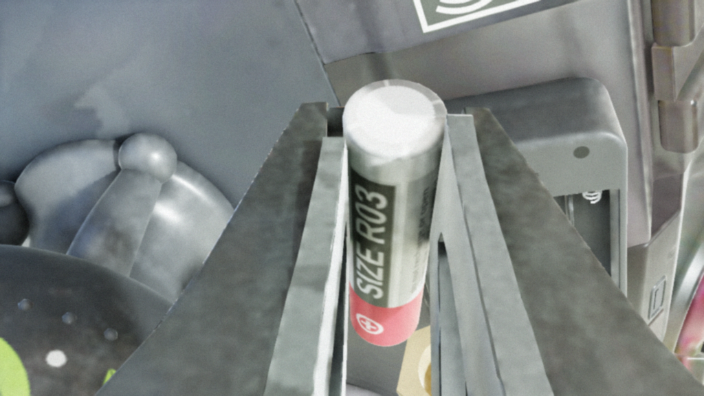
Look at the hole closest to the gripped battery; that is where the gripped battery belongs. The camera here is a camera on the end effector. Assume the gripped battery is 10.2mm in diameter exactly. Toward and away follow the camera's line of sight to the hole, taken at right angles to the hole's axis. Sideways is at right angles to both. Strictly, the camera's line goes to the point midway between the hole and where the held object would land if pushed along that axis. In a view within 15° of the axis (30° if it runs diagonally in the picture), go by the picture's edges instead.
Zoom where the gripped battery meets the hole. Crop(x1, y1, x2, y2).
crop(220, 86, 530, 396)
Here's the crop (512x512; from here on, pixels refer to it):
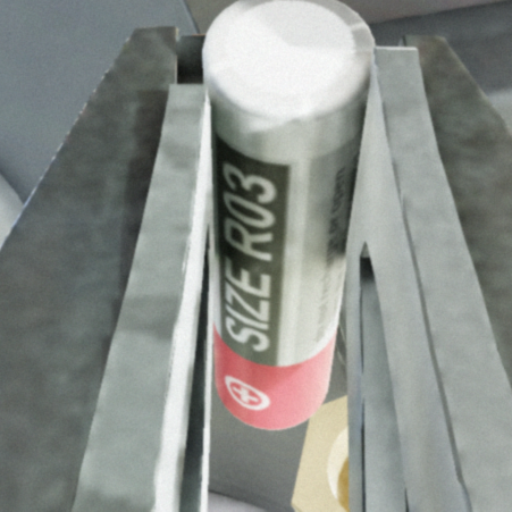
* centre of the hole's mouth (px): (385, 466)
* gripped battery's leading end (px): (271, 385)
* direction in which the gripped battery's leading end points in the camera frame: [0.02, 0.59, 0.81]
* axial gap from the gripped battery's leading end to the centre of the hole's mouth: 33.4 mm
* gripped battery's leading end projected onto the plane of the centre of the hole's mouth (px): (341, 507)
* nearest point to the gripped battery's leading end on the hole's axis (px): (327, 335)
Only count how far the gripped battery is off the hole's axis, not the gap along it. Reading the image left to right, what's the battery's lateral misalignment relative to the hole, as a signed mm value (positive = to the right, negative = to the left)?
-6.6 mm
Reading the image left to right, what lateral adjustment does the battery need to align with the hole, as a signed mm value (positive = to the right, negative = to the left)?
+6.6 mm
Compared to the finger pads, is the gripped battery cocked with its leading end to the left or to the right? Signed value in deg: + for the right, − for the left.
0
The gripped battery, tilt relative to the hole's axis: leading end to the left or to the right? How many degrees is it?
left, 14°
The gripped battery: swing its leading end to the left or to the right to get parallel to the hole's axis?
right
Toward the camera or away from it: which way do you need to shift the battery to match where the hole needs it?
Away
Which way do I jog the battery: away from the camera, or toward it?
away
